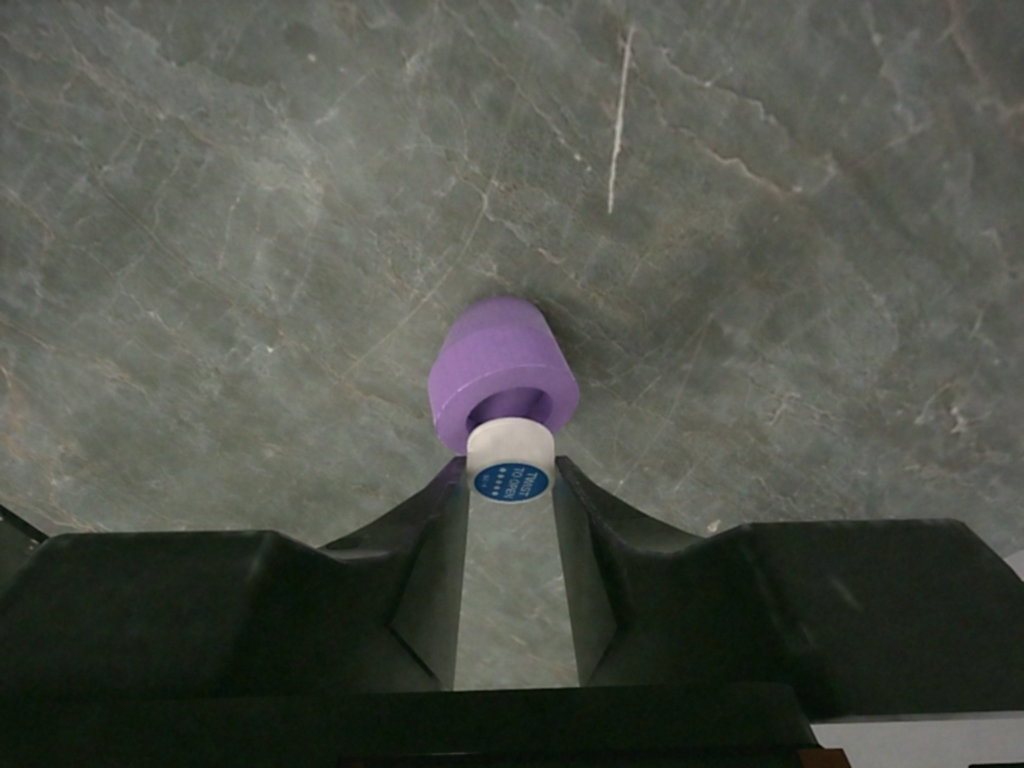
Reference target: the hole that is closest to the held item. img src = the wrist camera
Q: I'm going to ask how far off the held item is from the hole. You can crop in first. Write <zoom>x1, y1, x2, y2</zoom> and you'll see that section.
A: <zoom>390, 360, 580, 550</zoom>
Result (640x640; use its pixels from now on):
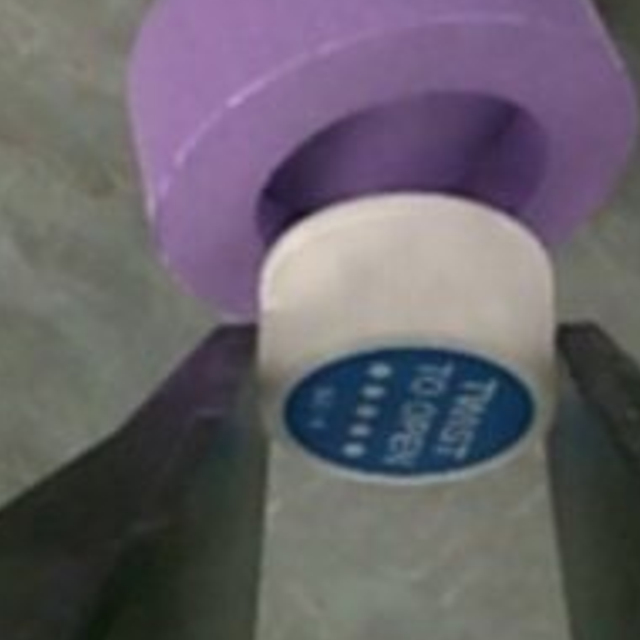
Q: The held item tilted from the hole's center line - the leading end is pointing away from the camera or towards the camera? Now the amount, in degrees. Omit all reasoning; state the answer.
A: away, 7°
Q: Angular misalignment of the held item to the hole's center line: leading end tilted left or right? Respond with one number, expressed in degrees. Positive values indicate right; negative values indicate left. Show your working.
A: Leading end at (406, 285)
10 mm back along its center line: (408, 366)
If it were straight, that would be at (432, 367)
The difference has a component of 23.2 px left
At about 9.87 px/mm, that's 23.2 / 9.87 = 2.4 mm
Its rear end leans asin(2.4 / 10) = 14° that way, so its leading end points right
So: +14
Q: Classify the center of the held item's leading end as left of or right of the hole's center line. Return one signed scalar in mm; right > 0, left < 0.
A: -2.9
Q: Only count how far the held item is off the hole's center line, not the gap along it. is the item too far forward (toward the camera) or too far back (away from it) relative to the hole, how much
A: too far back, 3.9 mm
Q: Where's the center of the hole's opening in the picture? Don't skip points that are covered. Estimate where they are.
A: (404, 191)
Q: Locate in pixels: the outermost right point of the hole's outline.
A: (549, 143)
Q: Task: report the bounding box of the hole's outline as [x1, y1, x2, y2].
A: [254, 90, 549, 279]
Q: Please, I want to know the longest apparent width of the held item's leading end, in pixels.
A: 289 px
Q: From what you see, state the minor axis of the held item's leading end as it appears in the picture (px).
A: 169 px
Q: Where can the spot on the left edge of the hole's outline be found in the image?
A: (258, 240)
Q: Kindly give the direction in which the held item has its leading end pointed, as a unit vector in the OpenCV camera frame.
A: [-0.02, -0.72, 0.69]
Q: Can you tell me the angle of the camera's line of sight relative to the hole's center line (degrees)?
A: 56°
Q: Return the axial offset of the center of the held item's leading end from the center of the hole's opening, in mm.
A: 8.7 mm
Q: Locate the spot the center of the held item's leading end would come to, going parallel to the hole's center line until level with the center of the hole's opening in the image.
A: (385, 219)
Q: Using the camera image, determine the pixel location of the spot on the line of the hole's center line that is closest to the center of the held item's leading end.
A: (427, 258)
